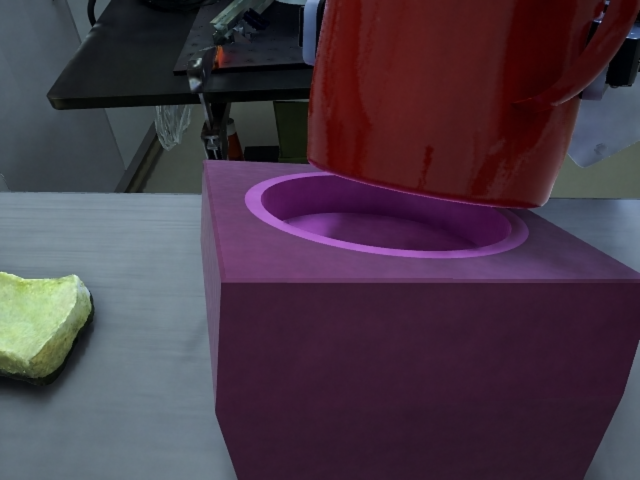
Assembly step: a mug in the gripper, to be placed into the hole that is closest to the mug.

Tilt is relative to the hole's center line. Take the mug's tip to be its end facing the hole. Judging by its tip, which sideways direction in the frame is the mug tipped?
Left
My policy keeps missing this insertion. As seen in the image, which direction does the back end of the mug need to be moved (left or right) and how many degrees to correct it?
Left, 3.1 degrees
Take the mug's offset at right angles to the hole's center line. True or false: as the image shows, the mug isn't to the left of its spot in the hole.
True
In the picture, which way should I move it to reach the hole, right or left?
left
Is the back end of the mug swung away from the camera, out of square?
Yes
